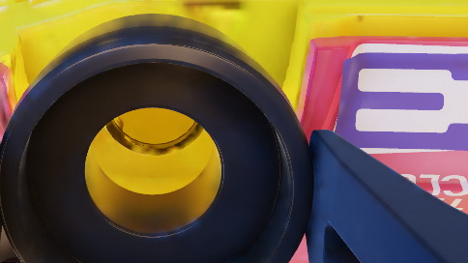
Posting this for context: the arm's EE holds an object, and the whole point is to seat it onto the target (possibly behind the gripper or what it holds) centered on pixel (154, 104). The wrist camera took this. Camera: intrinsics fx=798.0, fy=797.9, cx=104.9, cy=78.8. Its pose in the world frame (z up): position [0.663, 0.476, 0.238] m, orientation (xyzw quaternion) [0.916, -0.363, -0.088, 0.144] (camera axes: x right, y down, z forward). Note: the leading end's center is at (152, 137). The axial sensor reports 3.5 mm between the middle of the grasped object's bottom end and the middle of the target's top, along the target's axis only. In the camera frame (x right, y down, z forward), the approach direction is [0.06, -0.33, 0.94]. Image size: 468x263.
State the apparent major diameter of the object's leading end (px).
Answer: 256 px
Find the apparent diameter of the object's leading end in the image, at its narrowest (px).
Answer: 238 px
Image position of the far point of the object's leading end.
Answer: (152, 251)
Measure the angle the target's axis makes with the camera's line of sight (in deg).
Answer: 21.0°
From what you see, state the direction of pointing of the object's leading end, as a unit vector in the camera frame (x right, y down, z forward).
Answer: [0.05, -0.29, 0.95]
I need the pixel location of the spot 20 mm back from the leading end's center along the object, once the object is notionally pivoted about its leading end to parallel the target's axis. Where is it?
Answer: (152, 190)
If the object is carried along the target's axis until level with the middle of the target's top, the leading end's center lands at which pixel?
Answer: (152, 129)
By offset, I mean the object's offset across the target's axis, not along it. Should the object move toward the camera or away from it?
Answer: toward
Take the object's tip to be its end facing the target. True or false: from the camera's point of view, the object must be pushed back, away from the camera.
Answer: False
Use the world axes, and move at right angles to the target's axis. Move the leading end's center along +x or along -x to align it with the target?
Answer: +x
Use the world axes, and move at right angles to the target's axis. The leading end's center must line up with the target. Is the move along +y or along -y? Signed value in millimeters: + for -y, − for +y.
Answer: -3.2
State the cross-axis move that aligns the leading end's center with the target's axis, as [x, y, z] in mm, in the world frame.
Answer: [3.5, 3.2, 0.0]
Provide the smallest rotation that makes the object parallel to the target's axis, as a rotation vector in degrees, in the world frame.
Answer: [1, -2, 0]
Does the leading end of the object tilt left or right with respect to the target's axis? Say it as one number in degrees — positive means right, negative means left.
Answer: -0.3
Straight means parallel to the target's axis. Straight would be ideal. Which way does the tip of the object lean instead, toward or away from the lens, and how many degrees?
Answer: Away from the lens, 2.1°
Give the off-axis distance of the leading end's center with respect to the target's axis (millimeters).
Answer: 4.7 mm
